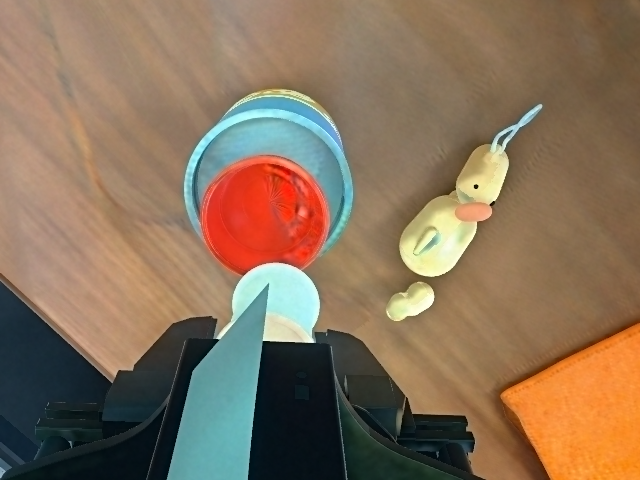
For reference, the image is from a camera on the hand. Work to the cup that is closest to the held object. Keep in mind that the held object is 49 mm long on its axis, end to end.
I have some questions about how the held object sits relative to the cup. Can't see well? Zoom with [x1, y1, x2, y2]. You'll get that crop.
[130, 100, 450, 420]
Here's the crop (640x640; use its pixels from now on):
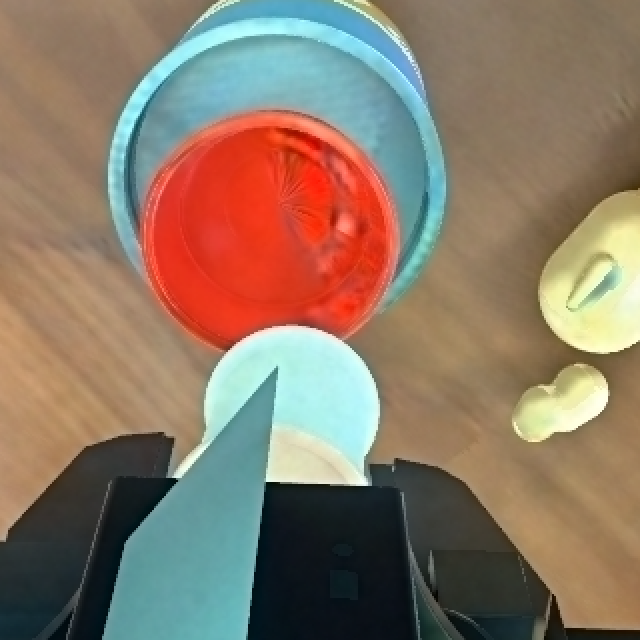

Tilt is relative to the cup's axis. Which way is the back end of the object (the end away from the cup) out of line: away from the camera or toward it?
Toward it

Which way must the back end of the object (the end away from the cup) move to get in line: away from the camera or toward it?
Away from the camera

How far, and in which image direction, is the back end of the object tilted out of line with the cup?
2° to the left

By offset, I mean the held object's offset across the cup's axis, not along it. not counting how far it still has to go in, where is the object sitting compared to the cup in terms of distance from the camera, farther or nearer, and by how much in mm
farther, 20 mm

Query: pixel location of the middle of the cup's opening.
[269, 242]

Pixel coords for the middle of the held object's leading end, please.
[292, 407]

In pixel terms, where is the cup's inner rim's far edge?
[252, 350]

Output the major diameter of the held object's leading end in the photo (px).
174 px

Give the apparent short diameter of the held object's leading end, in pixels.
163 px

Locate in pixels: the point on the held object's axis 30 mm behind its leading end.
[279, 475]

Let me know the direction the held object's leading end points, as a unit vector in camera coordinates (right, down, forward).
[0.00, -0.24, 0.97]

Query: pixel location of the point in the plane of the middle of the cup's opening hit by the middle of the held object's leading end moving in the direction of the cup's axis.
[299, 348]

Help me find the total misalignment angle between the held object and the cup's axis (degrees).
5°
